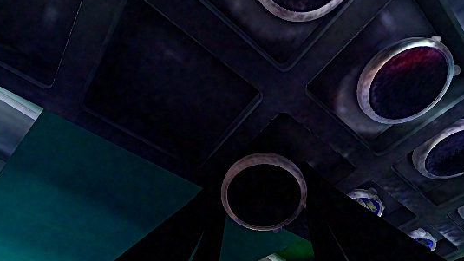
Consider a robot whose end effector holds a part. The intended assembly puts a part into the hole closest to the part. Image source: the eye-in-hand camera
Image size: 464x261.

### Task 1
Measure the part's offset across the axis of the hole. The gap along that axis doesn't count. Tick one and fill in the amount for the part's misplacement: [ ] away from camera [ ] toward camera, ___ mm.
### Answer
Toward camera, 2 mm

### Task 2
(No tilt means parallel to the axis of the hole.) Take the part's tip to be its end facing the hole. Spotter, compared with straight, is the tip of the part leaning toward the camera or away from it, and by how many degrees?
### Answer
Away from the camera, 12°

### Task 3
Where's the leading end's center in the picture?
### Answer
(264, 187)

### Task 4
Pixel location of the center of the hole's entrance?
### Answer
(287, 174)

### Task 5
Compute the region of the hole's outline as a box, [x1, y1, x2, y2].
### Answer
[214, 109, 360, 219]

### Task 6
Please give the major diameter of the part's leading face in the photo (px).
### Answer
79 px

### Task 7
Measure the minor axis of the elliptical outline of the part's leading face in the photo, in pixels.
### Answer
68 px

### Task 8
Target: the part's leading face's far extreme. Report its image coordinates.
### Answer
(268, 219)

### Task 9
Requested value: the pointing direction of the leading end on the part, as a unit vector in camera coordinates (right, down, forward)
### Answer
[-0.02, -0.25, 0.97]

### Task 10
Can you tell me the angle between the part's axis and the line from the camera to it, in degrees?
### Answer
38°

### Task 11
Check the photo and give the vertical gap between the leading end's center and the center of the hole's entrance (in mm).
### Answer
10 mm

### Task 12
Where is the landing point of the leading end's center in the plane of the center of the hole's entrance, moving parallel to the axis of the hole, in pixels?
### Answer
(263, 174)

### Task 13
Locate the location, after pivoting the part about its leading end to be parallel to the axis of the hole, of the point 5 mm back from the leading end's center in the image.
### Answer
(264, 195)
